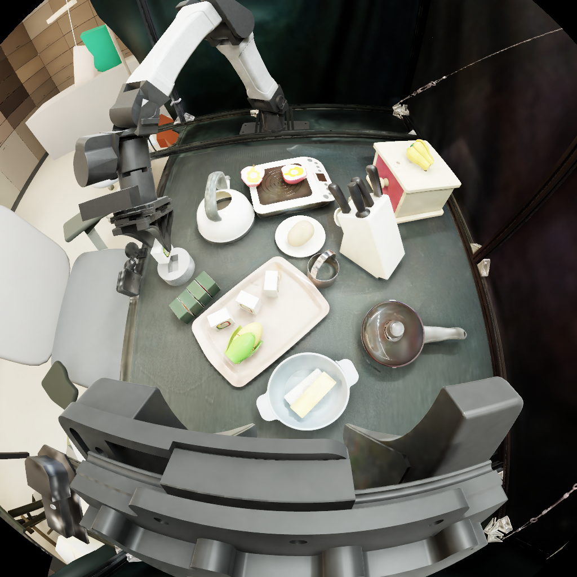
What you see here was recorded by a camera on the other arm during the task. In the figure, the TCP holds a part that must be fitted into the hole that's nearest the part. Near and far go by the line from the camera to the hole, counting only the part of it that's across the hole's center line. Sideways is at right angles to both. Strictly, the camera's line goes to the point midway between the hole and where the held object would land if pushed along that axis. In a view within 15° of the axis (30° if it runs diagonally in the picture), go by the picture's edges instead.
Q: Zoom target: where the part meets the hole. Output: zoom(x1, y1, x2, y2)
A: zoom(110, 230, 210, 330)
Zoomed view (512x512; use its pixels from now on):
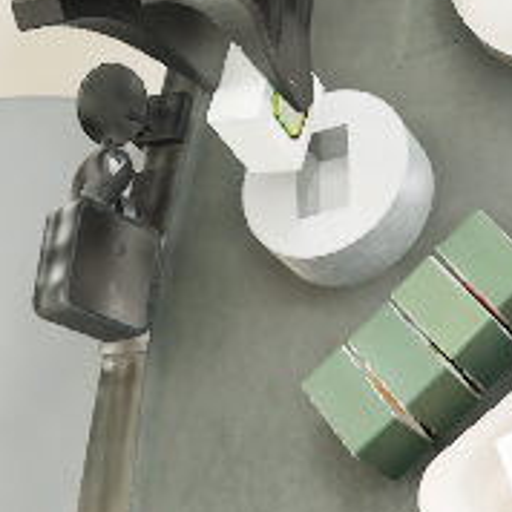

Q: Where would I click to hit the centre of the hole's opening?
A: [322, 170]

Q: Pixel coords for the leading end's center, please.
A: [288, 130]

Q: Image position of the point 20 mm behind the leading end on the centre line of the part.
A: [265, 100]

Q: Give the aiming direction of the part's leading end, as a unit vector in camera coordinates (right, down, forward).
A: [0.05, 0.44, 0.90]

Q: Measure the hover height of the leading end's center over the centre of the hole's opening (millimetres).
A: 31.1

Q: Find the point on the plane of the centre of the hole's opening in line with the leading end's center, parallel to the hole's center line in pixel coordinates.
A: [322, 169]

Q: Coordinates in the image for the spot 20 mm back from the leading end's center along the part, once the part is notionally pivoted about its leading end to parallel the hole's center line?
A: [264, 103]

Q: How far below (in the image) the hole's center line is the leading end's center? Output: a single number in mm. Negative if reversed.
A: -0.4

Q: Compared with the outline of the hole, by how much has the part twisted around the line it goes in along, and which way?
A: Clockwise, 14°.
